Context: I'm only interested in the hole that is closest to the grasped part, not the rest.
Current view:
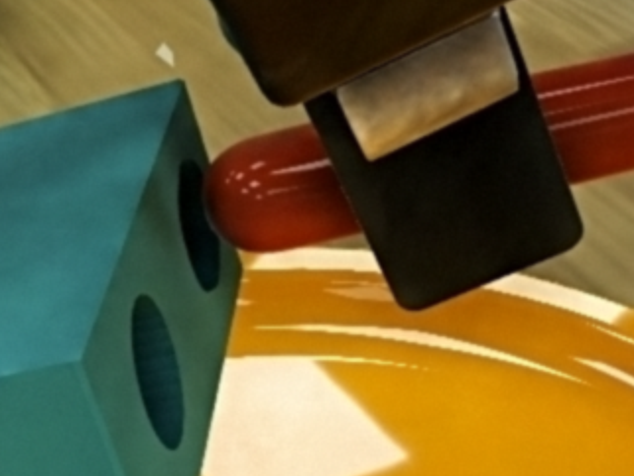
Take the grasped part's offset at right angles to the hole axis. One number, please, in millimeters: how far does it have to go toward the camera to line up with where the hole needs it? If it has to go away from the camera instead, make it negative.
+2 mm

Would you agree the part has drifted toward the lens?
No

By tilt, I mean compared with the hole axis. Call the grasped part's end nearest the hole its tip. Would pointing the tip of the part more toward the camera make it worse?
Yes

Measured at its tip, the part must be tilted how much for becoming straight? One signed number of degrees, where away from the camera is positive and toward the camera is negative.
+13°

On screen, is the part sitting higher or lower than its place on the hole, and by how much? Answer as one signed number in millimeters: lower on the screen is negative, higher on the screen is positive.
+2 mm

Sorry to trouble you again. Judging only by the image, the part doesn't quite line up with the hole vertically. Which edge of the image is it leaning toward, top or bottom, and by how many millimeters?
Top, 2 mm

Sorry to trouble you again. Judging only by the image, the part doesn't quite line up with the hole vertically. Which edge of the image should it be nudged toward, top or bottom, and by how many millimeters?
Bottom, 2 mm
